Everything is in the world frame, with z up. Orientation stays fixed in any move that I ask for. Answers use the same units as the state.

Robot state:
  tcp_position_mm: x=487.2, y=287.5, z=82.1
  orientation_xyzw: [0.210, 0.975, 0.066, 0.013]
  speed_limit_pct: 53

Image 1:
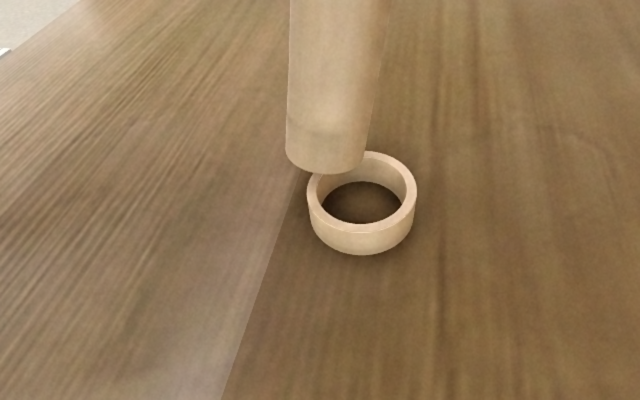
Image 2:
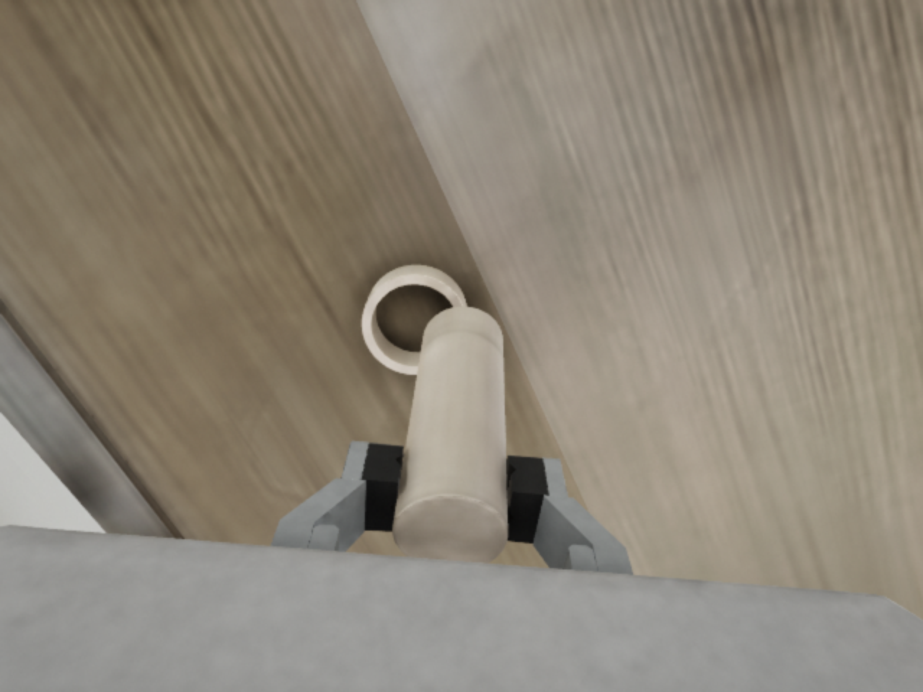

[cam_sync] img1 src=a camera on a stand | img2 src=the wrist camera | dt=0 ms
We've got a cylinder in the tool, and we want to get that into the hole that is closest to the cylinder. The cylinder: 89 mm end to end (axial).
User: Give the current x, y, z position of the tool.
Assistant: x=487.2, y=287.5, z=82.1
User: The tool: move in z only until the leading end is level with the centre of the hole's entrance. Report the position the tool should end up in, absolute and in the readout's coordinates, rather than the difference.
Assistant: x=487.2, y=287.5, z=75.1
